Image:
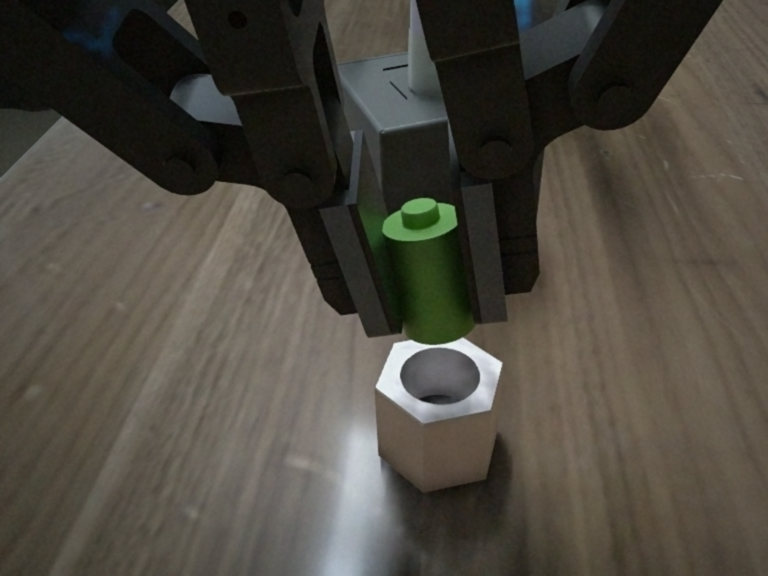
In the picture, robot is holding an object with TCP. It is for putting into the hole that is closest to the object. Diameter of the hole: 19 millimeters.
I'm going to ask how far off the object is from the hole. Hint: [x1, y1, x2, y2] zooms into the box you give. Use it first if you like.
[240, 130, 630, 520]
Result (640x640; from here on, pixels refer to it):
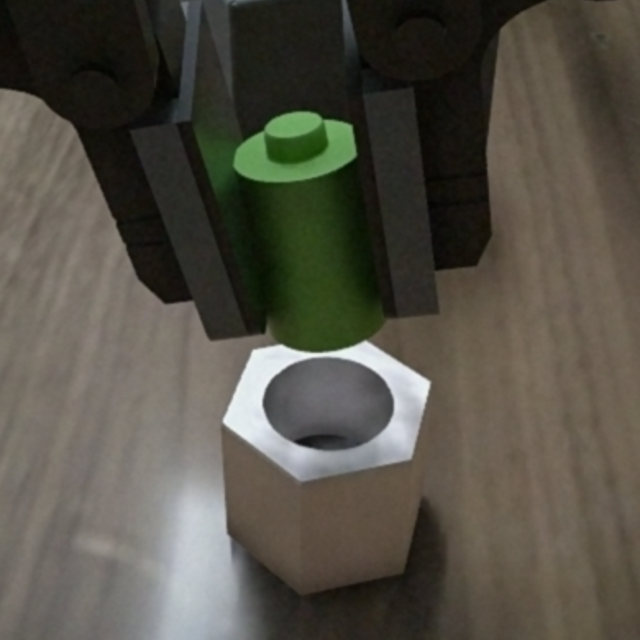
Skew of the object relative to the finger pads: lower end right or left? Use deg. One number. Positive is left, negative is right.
0
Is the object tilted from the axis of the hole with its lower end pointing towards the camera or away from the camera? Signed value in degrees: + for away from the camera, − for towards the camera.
-7
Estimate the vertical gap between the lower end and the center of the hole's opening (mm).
21 mm
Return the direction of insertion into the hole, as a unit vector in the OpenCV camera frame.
[0.03, 0.78, 0.62]
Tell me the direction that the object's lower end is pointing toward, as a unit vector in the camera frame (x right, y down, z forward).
[0.19, 0.84, 0.50]
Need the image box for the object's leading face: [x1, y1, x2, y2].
[268, 283, 390, 353]
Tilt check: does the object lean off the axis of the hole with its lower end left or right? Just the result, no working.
right
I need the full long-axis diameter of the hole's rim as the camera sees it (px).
132 px
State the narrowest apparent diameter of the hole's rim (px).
93 px
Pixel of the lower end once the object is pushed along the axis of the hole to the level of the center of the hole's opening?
(326, 428)
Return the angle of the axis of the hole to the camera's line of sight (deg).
45°
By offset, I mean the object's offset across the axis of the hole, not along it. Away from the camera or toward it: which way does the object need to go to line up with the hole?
away
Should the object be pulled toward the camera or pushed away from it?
pushed
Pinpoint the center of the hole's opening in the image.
(328, 401)
